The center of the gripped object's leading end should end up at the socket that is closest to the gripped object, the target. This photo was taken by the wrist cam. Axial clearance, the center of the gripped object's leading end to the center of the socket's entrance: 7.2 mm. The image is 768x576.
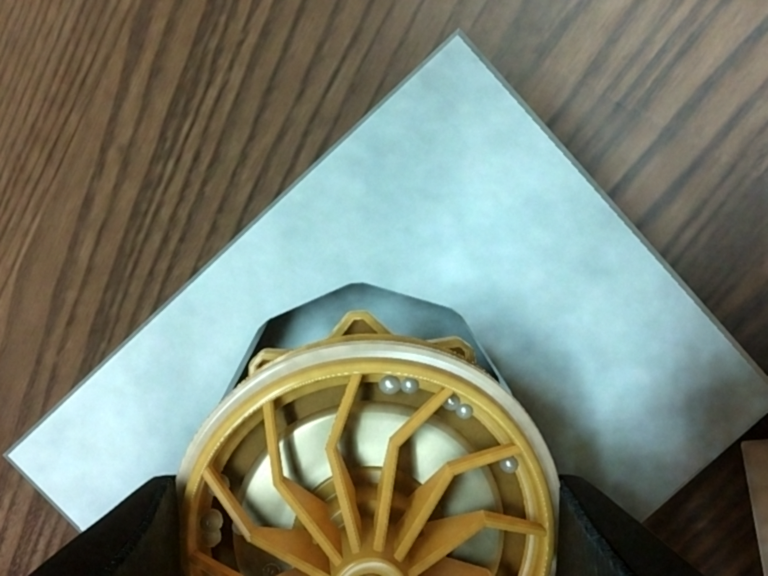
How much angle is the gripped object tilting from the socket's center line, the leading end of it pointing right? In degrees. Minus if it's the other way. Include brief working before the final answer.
Leading end at (368, 463)
30 mm back along its center line: (366, 565)
If it were straight, that would be at (364, 548)
The difference has a component of 2.0 px right
At about 8.39 px/mm, that's 2.0 / 8.39 = 0.2 mm
Its rear end leans asin(0.2 / 30) = 0° that way
Final answer: 0

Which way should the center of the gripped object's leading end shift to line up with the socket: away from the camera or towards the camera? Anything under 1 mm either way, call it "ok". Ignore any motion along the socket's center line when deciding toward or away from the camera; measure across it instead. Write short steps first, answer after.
Leading end at (368, 463), socket at (366, 431)
Gap along the axis ≈ 7.2 mm
Pushed straight in, it lands at (368, 449)
Its miss has a component of 17.8 px away from the camera
Scale that way ≈ 5.67 px/mm
Offset = 17.8 / 5.67 = 3.1 mm
Final answer: Towards

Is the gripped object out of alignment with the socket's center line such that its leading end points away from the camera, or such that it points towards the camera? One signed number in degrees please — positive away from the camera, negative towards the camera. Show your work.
Leading end at (368, 463)
30 mm back along its center line: (366, 565)
If it were straight, that would be at (364, 548)
The difference has a component of 17.8 px away from the camera
At about 8.1 px/mm, that's 17.8 / 8.1 = 2.2 mm
Its rear end leans asin(2.2 / 30) = 4° that way, so its leading end points towards the camera
Final answer: -4

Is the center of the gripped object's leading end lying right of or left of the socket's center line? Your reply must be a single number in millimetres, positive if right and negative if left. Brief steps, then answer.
Leading end at (368, 463), socket at (366, 431)
Gap along the axis ≈ 7.2 mm
Pushed straight in, it lands at (368, 449)
Its miss has a component of 3.3 px right
Scale that way ≈ 5.79 px/mm
Offset = 3.3 / 5.79 = 0.6 mm
Final answer: 0.6

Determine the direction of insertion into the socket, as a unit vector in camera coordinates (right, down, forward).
[-0.01, -0.08, 1.00]

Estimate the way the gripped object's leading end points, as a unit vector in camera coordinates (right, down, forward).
[-0.02, -0.15, 0.99]

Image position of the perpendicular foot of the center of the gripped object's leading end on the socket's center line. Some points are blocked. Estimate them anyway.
(365, 444)
